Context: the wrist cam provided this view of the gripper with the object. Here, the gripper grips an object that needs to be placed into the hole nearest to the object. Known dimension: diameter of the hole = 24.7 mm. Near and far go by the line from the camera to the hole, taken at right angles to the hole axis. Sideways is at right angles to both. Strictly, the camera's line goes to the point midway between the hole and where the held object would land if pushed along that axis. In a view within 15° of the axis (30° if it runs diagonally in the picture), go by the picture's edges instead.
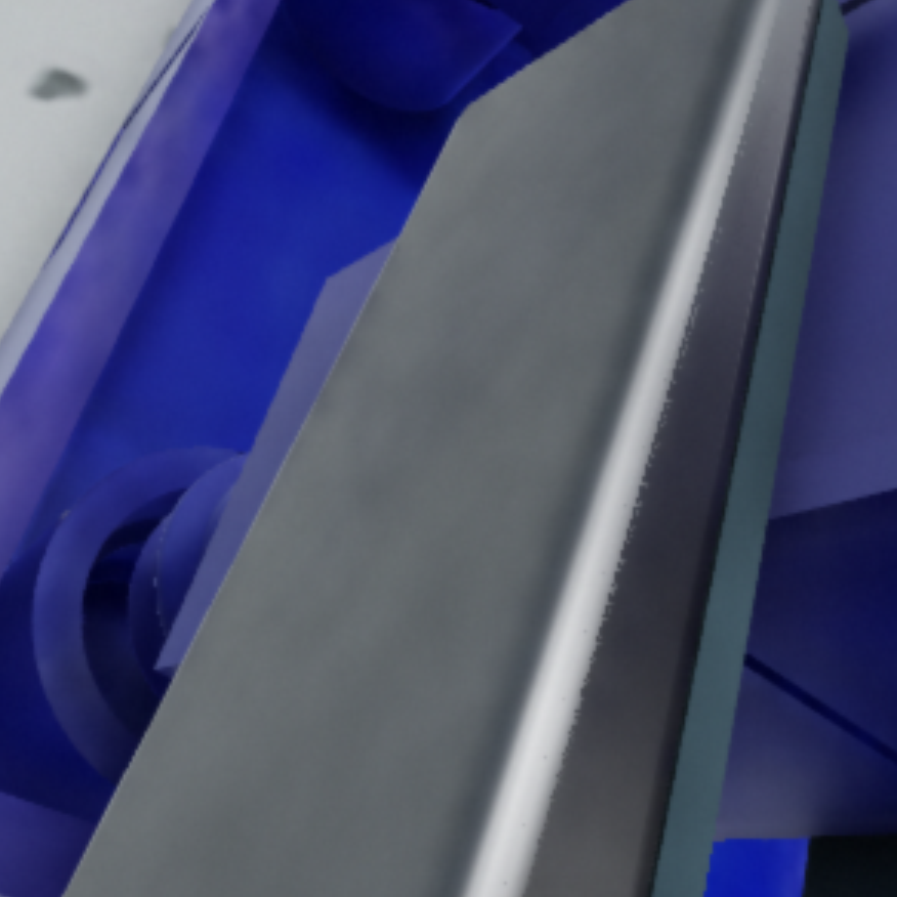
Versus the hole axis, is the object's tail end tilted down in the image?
yes
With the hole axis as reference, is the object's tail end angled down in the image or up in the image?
down
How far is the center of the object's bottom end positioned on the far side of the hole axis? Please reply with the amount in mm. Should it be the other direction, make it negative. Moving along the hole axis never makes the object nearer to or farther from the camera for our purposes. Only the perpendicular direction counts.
0
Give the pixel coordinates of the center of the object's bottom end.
(241, 610)
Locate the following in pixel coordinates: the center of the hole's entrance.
(228, 622)
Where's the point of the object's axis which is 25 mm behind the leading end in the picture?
(418, 560)
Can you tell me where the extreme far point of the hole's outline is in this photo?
(330, 553)
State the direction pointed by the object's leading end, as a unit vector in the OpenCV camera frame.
[-0.69, 0.29, 0.67]
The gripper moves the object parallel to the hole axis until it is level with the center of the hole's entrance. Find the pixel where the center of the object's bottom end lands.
(224, 621)
